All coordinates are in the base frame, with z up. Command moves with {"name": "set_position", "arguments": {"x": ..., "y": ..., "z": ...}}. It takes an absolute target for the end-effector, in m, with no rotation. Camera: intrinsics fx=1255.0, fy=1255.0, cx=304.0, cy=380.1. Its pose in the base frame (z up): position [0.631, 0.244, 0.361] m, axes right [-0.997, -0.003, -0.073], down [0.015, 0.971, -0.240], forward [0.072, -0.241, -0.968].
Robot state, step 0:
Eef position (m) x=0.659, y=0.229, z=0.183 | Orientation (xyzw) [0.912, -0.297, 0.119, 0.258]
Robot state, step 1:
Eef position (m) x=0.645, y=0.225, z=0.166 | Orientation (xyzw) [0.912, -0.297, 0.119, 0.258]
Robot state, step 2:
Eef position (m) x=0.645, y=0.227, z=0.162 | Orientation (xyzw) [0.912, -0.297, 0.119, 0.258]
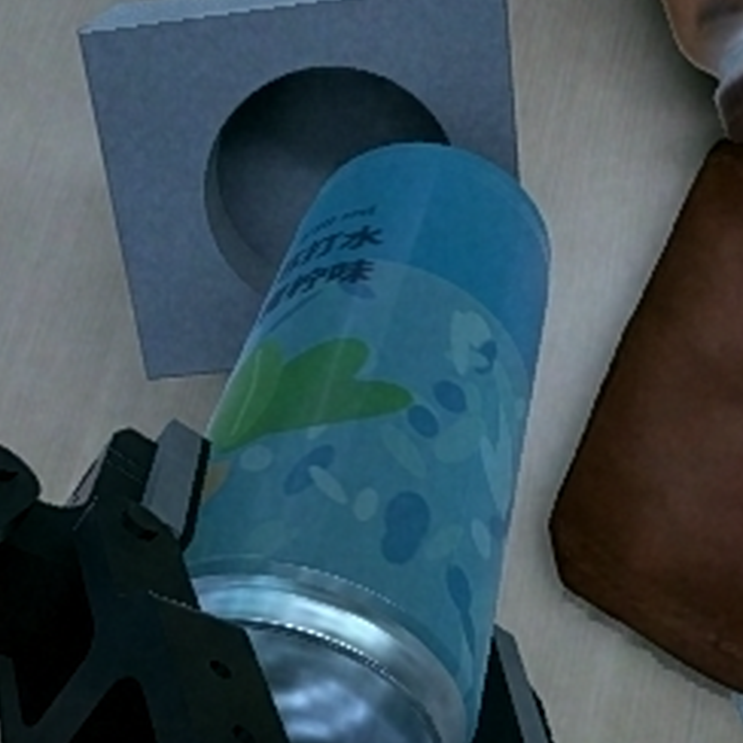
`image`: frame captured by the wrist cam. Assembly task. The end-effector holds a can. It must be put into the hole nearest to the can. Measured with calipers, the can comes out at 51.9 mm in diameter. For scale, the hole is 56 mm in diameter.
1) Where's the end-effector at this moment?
x=0.645, y=0.227, z=0.162
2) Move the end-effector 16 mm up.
{"name": "set_position", "arguments": {"x": 0.645, "y": 0.227, "z": 0.178}}
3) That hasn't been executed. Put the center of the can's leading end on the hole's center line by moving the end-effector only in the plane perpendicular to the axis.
{"name": "set_position", "arguments": {"x": 0.665, "y": 0.221, "z": 0.167}}
